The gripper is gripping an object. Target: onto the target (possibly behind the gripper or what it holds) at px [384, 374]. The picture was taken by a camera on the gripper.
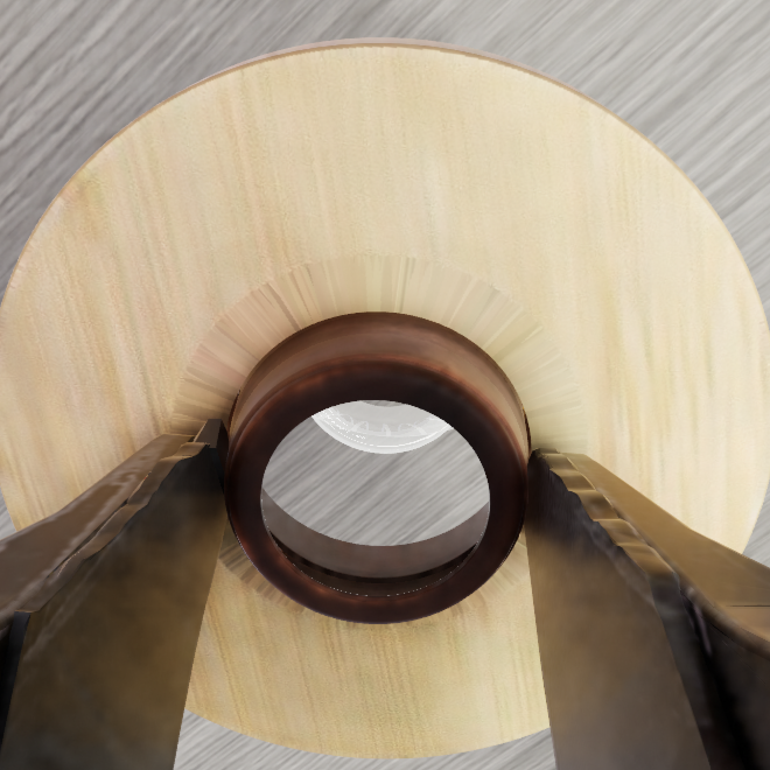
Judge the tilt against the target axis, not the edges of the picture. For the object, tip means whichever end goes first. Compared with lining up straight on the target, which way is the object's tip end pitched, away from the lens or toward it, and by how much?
Toward the lens, 2°
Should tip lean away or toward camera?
away
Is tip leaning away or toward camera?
toward
